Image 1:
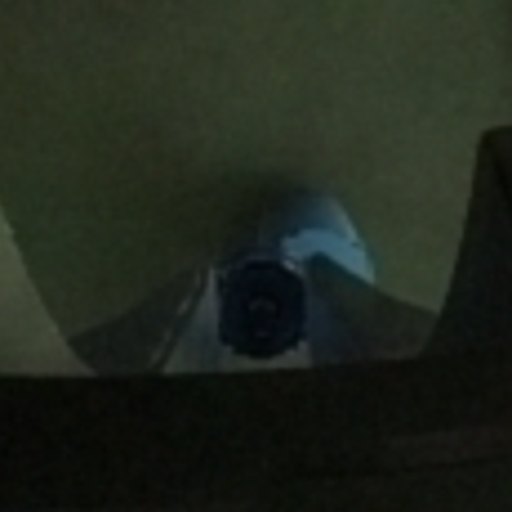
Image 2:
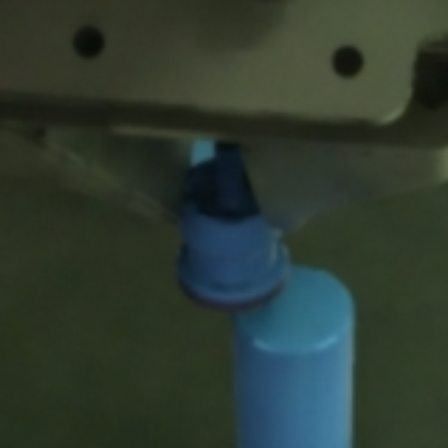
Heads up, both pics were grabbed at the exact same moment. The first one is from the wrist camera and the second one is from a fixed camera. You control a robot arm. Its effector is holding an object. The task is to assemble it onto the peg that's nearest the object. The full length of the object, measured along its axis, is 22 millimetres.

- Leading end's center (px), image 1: [261, 293]
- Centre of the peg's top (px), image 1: [317, 283]
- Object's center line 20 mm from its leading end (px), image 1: [262, 318]
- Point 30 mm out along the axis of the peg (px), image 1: [329, 330]
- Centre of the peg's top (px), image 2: [292, 306]
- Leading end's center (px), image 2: [233, 276]
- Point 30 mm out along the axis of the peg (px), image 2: [290, 132]
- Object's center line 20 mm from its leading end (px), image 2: [229, 155]
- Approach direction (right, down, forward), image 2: [-0.03, 0.69, 0.72]
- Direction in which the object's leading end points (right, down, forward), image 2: [-0.04, 0.72, 0.69]
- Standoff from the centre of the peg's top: 4.7 mm
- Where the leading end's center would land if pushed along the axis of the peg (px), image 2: [234, 301]
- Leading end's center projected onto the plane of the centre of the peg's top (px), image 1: [261, 287]

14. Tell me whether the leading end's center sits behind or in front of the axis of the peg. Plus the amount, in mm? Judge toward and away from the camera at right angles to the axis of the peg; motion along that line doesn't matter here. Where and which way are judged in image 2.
Behind, 1.1 mm

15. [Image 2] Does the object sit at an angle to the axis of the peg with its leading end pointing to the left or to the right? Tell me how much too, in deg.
0°

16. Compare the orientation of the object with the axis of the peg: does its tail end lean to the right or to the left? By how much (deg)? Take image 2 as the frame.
0°

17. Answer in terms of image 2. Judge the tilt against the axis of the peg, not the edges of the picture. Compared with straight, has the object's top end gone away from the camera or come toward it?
Away
